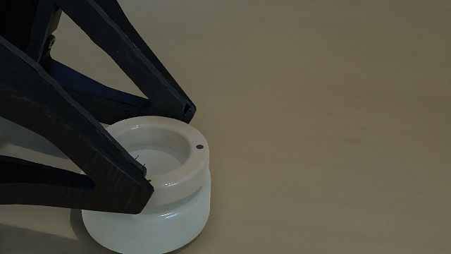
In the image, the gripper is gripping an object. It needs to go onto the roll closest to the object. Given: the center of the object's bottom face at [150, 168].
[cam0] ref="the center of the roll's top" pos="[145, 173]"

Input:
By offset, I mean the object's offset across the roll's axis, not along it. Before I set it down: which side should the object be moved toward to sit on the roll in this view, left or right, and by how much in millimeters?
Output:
Left, 2 millimeters

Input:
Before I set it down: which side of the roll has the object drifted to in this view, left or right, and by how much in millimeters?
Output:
Right, 2 millimeters

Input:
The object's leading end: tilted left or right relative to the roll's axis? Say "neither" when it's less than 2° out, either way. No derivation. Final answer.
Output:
neither
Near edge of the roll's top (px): [146, 219]
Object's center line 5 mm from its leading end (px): [149, 156]
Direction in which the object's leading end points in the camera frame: [-0.05, 0.82, 0.57]
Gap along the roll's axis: 3 mm
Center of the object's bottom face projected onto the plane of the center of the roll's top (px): [150, 174]
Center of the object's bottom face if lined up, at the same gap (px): [144, 166]
